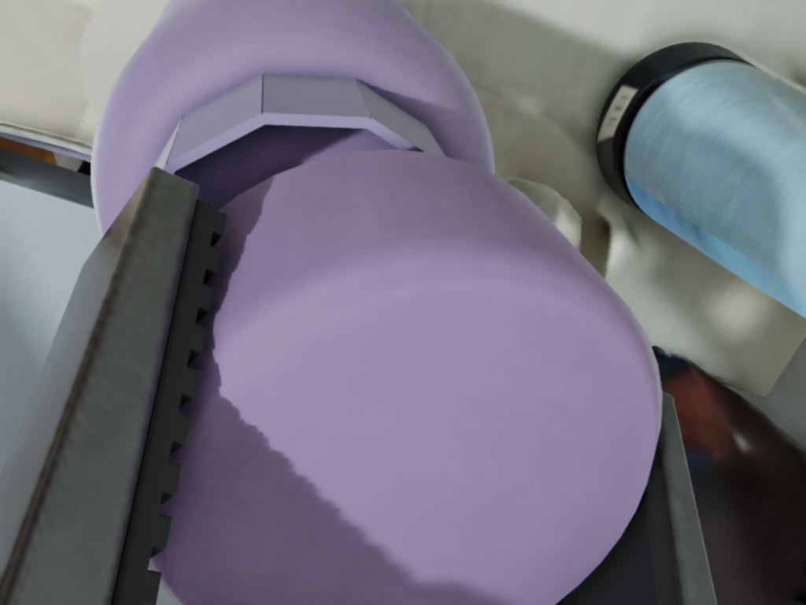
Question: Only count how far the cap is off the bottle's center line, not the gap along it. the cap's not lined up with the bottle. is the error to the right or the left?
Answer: to the right

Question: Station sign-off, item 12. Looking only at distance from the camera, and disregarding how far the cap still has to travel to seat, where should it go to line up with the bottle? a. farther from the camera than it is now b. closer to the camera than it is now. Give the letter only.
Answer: b

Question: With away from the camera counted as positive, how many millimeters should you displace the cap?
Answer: -5 mm

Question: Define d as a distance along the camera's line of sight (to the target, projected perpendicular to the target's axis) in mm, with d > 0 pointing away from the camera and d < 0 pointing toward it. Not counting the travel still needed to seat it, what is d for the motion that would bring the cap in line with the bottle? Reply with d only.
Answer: -5

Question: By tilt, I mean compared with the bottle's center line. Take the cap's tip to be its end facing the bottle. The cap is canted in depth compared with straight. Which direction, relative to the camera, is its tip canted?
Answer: Toward the camera

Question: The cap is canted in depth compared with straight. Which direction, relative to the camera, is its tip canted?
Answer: Toward the camera

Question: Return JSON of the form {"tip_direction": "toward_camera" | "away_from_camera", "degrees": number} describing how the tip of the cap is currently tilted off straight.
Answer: {"tip_direction": "toward_camera", "degrees": 6}

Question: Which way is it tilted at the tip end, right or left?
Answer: left

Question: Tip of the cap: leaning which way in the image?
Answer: Left

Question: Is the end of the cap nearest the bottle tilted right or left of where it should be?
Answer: left
